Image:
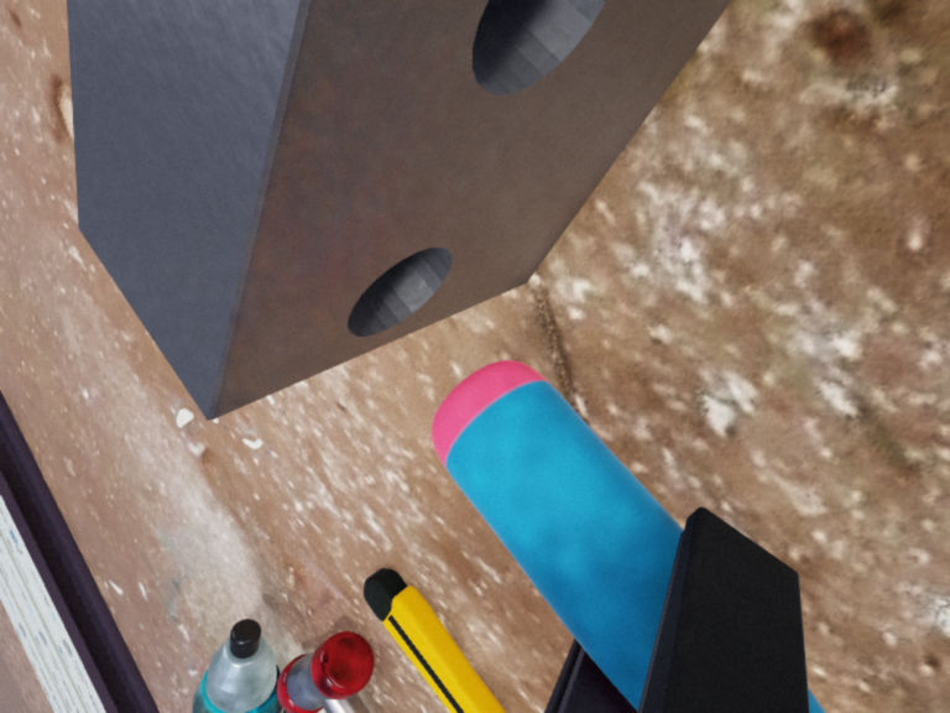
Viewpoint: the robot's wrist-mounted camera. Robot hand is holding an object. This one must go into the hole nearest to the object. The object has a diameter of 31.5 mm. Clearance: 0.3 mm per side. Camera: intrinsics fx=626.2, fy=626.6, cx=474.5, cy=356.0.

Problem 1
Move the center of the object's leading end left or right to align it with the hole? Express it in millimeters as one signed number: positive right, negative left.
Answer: 2.2
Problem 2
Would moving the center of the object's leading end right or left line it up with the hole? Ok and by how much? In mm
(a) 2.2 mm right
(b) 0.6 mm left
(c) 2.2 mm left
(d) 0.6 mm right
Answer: a
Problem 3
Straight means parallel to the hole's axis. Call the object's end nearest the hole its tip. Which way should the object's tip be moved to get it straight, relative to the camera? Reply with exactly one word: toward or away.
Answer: toward
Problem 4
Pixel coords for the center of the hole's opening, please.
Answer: (401, 293)
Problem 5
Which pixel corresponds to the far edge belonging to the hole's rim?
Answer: (415, 311)
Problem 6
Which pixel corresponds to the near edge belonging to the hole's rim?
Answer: (384, 272)
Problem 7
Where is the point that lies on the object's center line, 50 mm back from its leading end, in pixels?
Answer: (617, 568)
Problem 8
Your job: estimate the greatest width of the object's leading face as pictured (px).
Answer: 113 px
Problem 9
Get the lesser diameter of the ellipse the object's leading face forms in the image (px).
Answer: 47 px
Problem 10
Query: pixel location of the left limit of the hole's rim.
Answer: (351, 334)
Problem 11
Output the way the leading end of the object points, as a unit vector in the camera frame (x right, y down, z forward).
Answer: [-0.58, -0.67, 0.46]
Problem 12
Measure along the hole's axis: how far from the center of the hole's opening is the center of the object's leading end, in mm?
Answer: 32.5 mm
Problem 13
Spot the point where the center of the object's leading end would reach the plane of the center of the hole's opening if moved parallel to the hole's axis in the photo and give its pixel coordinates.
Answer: (395, 300)
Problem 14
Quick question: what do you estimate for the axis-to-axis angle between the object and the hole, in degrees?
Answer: 14 degrees
